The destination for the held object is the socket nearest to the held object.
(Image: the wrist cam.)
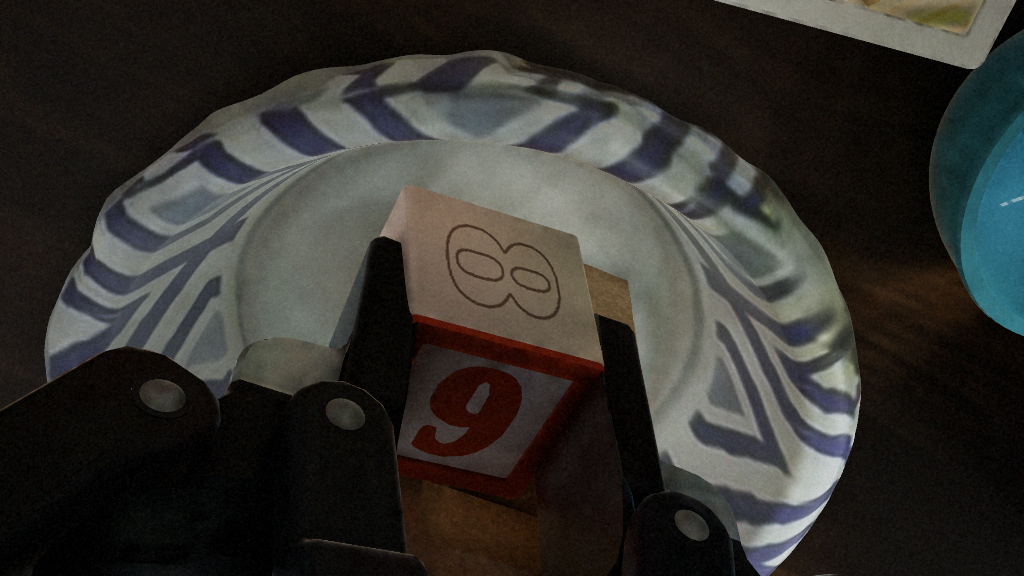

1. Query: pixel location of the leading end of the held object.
(424, 406)
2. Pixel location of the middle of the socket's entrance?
(514, 490)
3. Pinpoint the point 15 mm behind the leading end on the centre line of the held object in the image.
(463, 340)
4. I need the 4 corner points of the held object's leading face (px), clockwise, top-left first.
(337, 317), (501, 360), (518, 501), (333, 461)
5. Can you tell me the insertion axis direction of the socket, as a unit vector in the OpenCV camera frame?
[-0.42, 0.75, 0.51]
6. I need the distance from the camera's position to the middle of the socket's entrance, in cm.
17.9 cm
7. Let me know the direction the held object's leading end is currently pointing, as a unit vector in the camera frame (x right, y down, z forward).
[-0.42, 0.70, 0.58]
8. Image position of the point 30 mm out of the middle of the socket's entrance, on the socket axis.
(604, 348)
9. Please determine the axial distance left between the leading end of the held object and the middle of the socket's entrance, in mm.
4.1
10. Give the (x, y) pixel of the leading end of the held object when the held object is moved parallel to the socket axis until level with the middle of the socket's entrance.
(414, 425)
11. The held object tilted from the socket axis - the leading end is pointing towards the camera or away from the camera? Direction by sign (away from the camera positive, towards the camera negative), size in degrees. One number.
5
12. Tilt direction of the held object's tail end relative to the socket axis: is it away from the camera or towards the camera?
Towards
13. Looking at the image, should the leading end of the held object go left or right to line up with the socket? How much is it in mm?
18.4 mm right
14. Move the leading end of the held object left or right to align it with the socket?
Right
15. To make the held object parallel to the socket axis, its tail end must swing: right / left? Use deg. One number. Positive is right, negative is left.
-2
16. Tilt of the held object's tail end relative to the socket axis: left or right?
Right
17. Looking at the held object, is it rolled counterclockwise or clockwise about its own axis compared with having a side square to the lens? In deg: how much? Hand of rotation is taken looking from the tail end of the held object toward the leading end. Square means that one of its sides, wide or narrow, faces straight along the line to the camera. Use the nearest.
24° counterclockwise
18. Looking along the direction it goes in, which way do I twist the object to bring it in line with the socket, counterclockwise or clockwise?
Twist it 8° clockwise.
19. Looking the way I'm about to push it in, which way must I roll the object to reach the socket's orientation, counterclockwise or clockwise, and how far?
Clockwise, 8°.
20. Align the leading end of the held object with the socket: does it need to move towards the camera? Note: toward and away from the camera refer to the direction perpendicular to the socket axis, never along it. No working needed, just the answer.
Yes
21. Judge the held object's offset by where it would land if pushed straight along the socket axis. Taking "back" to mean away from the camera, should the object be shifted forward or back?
forward
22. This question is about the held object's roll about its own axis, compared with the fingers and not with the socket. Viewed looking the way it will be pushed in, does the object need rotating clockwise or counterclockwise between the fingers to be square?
clockwise
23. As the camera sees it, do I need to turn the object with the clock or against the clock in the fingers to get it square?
with
